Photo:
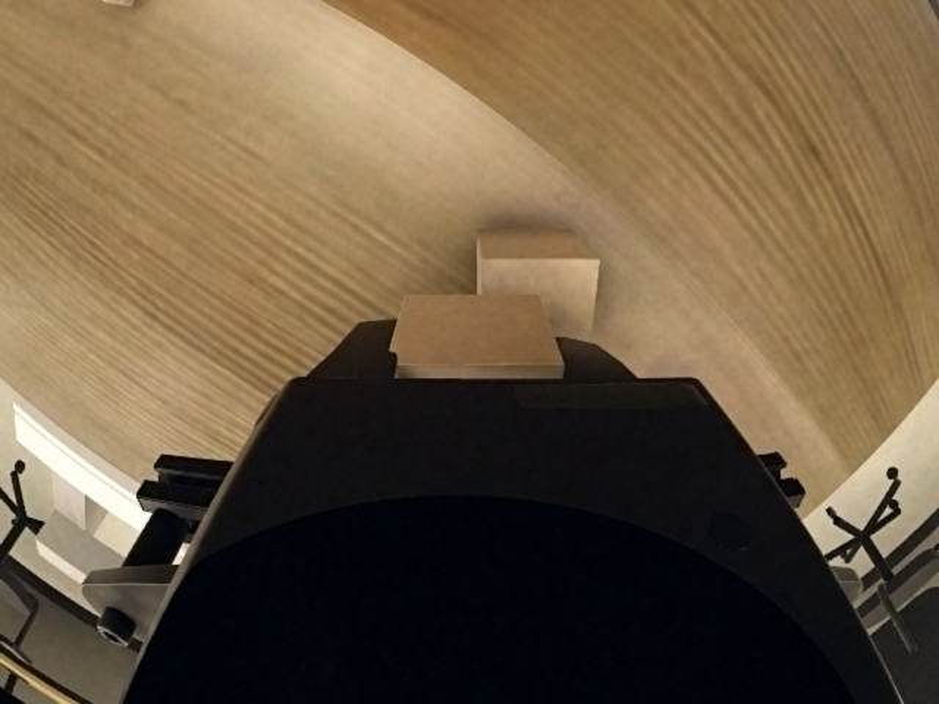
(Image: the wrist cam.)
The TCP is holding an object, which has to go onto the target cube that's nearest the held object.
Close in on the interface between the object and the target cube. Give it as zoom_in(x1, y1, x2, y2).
zoom_in(180, 70, 650, 540)
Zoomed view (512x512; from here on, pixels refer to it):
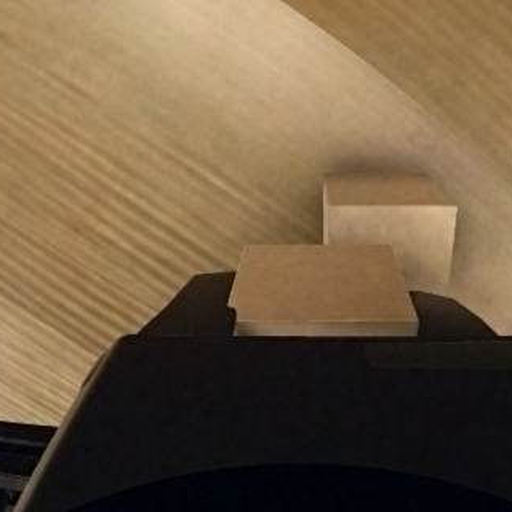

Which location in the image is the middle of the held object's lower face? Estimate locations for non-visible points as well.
(317, 307)

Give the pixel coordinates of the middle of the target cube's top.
(391, 265)

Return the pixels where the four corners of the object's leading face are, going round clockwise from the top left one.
(244, 243), (391, 243), (380, 362), (253, 362)

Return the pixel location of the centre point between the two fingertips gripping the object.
(317, 327)

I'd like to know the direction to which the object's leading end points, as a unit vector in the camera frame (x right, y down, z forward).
[-0.01, -0.50, 0.86]

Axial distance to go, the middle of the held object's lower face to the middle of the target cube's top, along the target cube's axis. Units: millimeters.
11.5 mm

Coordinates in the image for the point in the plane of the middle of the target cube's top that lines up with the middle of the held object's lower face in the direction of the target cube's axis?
(316, 281)

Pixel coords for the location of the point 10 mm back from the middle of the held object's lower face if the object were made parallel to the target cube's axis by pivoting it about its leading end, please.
(318, 333)

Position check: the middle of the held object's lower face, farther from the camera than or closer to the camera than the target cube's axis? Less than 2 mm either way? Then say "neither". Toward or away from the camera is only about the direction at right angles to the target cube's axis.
neither

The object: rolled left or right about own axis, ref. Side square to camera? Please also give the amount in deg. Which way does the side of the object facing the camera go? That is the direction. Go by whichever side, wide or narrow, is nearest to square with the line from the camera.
1.9° right

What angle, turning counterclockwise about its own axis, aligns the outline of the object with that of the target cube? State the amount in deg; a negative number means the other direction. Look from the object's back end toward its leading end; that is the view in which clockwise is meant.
+0.9

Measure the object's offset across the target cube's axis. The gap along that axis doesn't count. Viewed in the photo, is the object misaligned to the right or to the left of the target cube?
Left

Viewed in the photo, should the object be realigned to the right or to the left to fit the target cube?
Right

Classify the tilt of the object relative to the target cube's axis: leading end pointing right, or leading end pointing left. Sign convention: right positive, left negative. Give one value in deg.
+0.5

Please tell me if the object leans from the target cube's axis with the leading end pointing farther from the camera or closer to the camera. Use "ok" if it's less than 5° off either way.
ok
